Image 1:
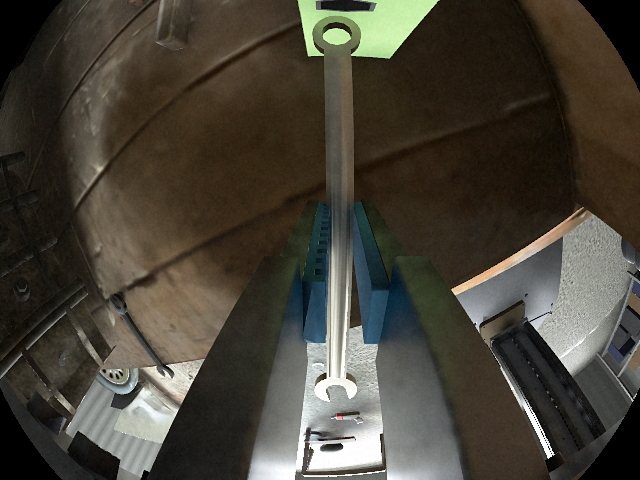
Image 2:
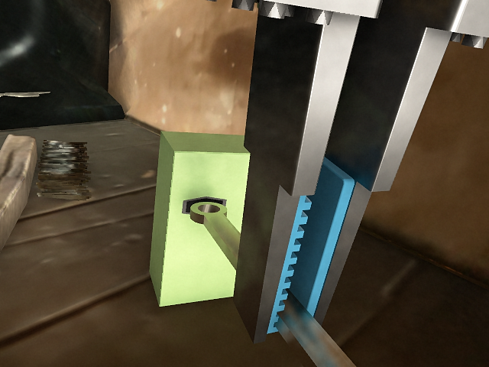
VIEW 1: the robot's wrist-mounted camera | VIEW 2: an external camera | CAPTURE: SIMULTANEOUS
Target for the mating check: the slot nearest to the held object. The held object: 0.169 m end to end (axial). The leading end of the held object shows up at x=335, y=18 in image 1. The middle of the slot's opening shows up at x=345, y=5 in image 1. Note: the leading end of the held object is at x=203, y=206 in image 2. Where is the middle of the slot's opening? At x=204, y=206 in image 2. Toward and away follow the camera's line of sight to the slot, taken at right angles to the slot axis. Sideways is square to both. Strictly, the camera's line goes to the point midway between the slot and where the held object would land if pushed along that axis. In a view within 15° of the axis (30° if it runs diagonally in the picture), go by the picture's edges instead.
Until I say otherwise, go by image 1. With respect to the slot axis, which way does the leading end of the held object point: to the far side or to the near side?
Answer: far side
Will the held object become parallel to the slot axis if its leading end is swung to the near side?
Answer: yes
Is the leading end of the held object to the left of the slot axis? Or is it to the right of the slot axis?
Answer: left
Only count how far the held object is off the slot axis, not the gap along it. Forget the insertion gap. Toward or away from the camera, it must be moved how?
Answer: Away from the camera
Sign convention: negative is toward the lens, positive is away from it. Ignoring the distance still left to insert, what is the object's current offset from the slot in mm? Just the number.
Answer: -6
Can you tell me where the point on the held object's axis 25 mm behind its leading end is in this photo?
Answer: x=338, y=75
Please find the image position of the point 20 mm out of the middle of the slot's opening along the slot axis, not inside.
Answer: x=348, y=46
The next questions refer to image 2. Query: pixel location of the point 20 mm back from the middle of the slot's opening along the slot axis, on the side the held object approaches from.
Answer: x=217, y=225
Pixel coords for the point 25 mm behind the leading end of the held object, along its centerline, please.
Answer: x=220, y=228
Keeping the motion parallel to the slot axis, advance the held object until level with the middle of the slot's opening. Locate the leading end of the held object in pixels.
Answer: x=197, y=196
